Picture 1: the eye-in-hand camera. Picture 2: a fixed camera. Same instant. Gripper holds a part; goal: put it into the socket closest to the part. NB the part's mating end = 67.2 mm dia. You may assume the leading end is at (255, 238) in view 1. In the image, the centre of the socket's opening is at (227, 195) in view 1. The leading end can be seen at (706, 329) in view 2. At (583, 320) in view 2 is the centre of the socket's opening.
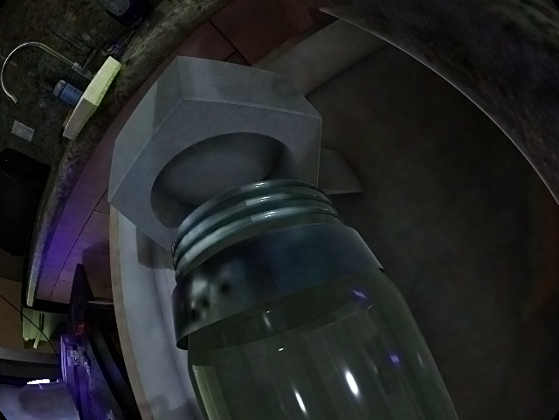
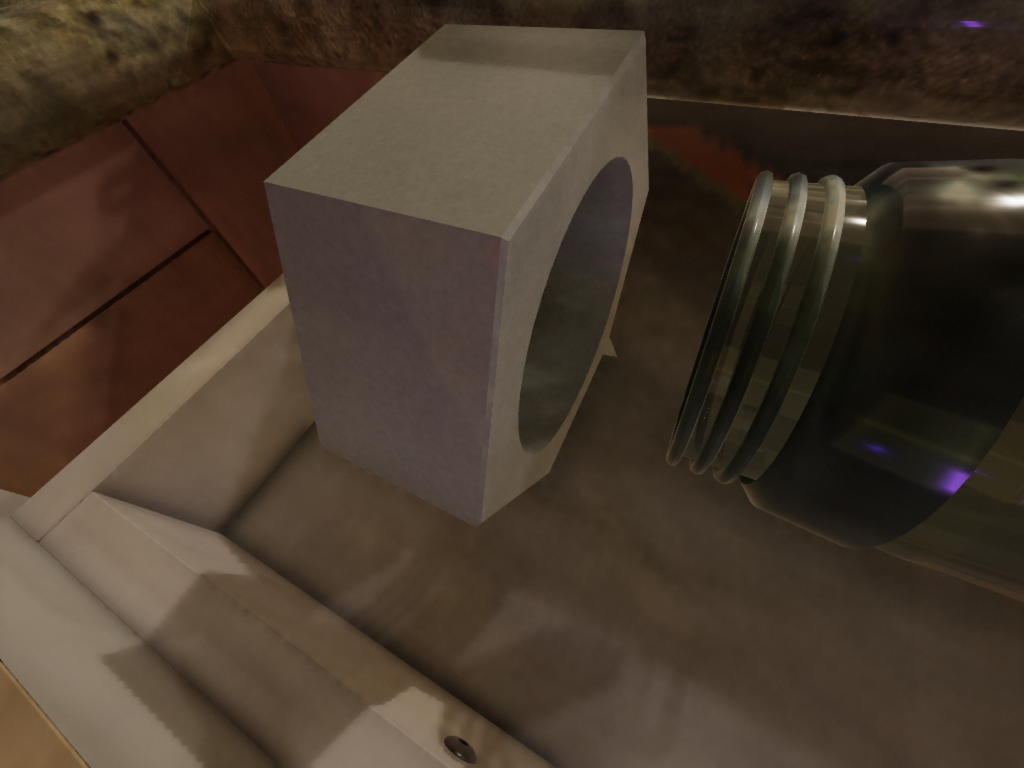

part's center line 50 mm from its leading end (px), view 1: (305, 371)
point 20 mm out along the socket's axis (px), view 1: (240, 233)
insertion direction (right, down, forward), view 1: [-0.37, -0.79, 0.49]
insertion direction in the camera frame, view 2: [-0.89, -0.33, 0.33]
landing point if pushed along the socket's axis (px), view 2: (592, 298)
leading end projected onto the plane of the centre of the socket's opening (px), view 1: (235, 186)
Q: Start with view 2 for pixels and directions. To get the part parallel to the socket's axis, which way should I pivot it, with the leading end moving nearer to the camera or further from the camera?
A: nearer
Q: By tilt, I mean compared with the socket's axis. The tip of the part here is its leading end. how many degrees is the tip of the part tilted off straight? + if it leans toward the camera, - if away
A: -3°
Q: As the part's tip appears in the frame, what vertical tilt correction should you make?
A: Tip tilted up
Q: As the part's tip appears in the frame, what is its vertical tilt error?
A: Tip tilted down
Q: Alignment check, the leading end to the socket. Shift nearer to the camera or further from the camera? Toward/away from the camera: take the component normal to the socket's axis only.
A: nearer
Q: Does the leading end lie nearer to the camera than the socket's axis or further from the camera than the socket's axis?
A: further
